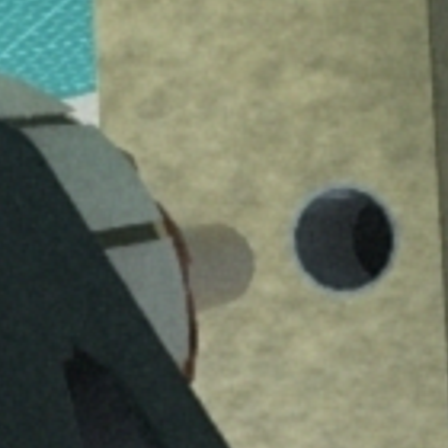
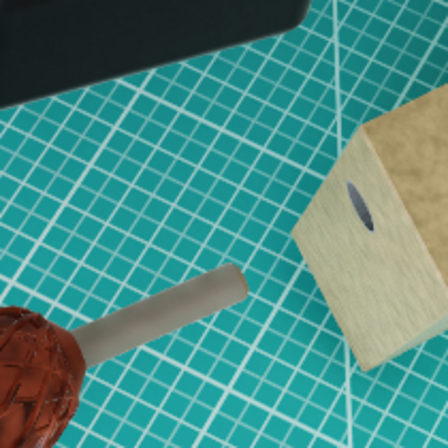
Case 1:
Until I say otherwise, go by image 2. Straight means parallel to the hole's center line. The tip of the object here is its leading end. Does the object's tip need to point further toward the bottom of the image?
No
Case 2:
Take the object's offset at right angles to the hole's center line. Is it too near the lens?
Yes
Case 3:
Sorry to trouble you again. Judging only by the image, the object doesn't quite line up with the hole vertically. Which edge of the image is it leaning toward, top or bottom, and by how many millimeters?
Bottom, 1.9 mm
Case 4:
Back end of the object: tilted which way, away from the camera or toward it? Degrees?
Toward the camera, 3°
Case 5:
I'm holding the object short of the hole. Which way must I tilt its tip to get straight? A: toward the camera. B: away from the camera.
A
